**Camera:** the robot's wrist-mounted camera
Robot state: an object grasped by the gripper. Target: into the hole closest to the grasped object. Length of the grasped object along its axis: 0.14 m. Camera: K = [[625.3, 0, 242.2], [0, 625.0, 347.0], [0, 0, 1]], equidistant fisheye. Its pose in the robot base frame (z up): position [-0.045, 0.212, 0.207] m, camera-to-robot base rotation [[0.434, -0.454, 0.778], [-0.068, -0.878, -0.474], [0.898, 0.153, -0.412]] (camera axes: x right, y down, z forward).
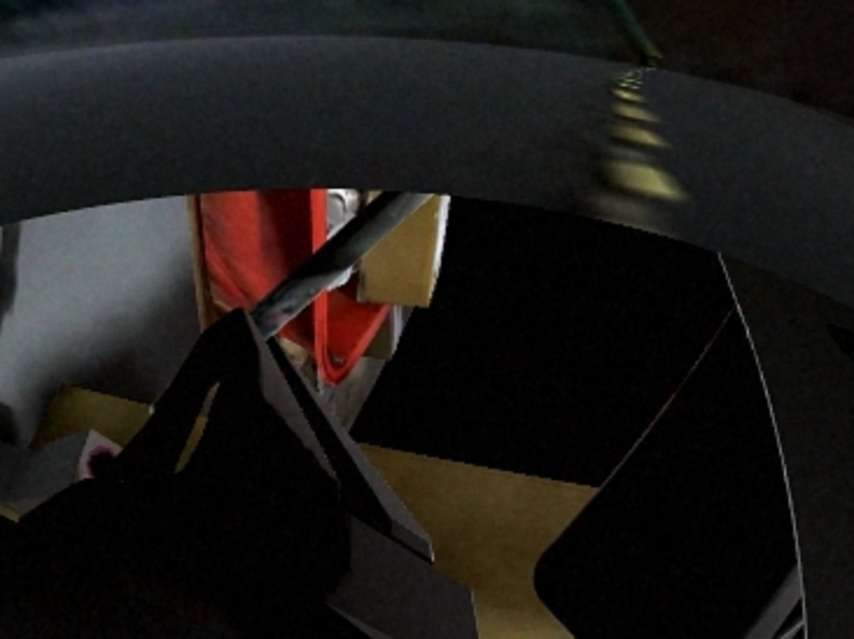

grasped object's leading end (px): (157, 414)
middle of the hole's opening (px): (103, 466)
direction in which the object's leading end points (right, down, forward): [-0.71, 0.62, 0.32]
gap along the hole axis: 25.5 mm
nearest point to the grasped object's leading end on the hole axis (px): (152, 453)
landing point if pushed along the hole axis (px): (109, 430)
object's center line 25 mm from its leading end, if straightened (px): (216, 394)
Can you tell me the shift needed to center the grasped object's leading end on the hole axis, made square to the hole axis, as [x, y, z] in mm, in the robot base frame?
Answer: [-9.5, -6.6, 3.1]
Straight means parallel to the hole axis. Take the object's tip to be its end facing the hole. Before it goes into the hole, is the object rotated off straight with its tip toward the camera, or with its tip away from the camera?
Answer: It's rotated with its tip toward the camera.
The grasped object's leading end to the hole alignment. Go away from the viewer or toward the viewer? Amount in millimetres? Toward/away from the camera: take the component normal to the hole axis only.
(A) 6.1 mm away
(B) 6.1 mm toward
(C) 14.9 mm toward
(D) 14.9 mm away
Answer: B
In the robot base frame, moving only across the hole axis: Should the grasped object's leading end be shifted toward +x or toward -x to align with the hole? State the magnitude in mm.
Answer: 9.5 mm -x
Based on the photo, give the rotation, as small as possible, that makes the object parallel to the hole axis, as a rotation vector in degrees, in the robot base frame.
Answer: [13, -20, 13]
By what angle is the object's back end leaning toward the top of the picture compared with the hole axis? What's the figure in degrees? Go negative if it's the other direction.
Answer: 21
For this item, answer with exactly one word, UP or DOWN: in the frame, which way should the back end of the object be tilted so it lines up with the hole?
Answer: DOWN
